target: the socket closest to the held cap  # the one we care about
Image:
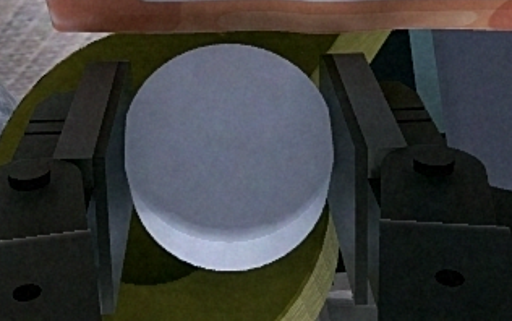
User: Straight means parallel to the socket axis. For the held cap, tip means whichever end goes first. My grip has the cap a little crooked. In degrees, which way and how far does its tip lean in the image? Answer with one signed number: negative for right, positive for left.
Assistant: 8°
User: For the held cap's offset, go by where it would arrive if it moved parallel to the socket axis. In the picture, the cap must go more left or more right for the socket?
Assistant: More left
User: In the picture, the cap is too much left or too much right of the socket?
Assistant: Too much right
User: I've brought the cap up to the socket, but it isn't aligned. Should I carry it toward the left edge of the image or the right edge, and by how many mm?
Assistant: The left edge, 15.7 mm
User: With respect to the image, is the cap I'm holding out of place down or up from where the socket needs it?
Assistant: down
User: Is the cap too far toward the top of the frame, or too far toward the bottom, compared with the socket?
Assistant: Too far toward the bottom
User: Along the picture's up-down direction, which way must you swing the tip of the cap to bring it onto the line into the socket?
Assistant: Upward
